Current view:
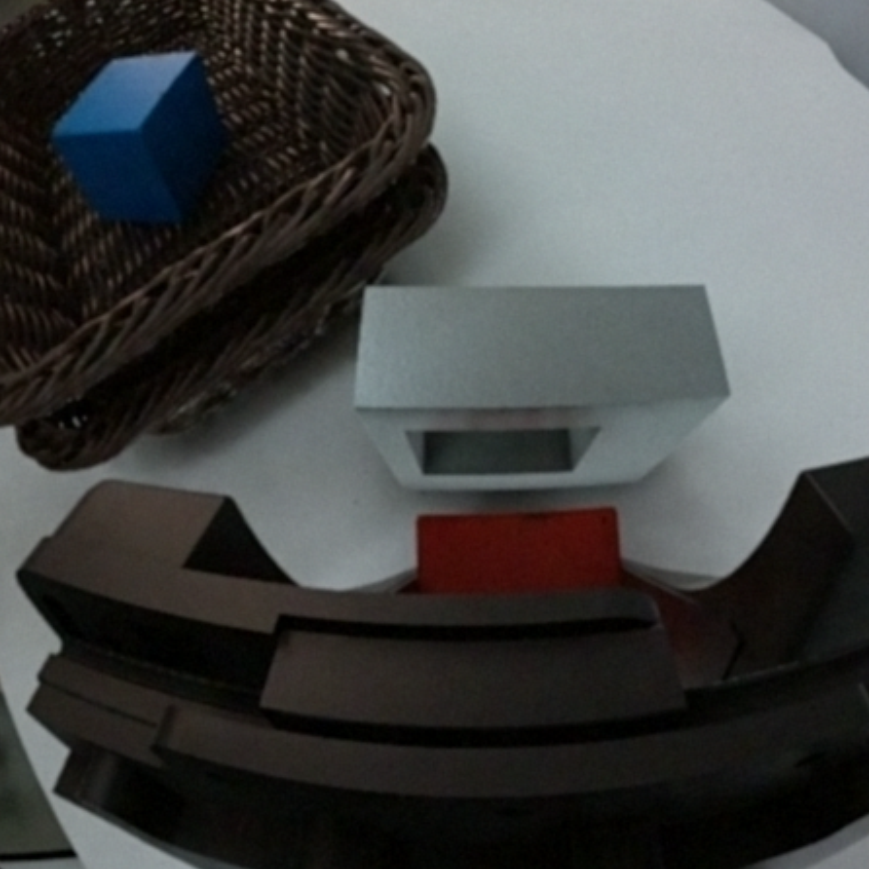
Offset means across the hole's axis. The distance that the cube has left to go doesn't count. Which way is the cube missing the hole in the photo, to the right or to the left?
It's missing it to the right.
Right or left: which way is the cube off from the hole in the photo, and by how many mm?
Right, 4 mm
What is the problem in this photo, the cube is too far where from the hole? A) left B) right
B
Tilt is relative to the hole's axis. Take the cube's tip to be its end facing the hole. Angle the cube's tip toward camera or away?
away
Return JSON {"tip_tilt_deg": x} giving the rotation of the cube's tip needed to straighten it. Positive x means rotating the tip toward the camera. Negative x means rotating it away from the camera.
{"tip_tilt_deg": -7.6}
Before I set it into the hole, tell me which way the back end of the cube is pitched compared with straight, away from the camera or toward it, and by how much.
Away from the camera by 7.6°
